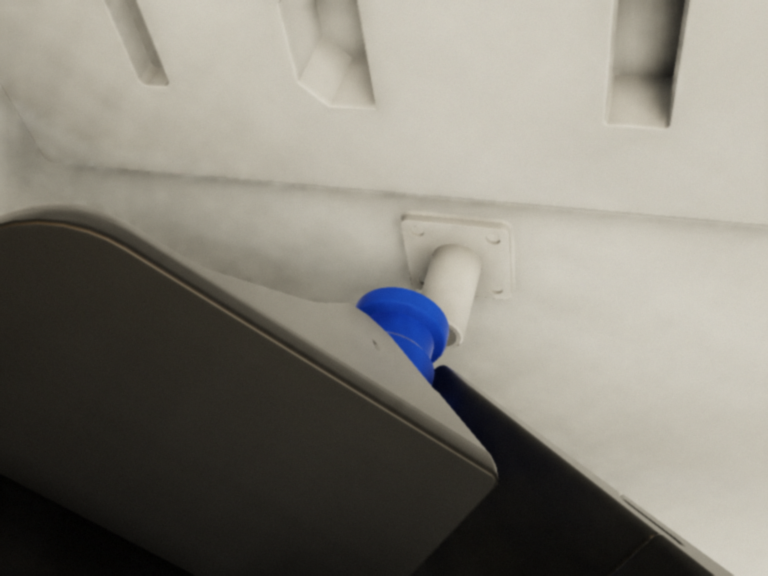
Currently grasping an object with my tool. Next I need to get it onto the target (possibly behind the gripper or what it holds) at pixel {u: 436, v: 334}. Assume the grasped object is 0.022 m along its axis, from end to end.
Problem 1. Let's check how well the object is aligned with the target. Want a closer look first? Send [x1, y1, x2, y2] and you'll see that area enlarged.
[310, 230, 510, 430]
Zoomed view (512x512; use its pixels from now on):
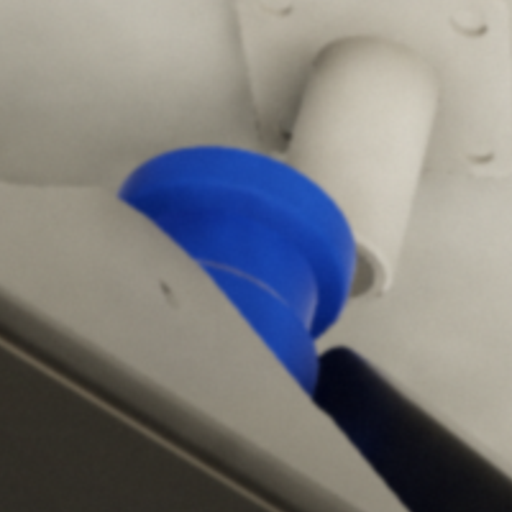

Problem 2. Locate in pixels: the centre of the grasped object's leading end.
(234, 234)

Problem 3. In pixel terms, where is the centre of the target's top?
(323, 268)

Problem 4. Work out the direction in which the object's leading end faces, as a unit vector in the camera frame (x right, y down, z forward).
[0.23, -0.66, 0.71]

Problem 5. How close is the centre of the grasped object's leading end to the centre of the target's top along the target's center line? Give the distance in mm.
2.1 mm

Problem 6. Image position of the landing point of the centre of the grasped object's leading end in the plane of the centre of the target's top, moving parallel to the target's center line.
(243, 206)

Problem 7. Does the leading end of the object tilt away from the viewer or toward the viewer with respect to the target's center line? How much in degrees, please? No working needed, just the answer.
9 deg away

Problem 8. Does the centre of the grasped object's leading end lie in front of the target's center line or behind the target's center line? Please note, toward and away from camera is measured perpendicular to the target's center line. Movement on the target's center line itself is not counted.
In front

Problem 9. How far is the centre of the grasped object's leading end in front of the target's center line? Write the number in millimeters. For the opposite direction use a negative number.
+3.8
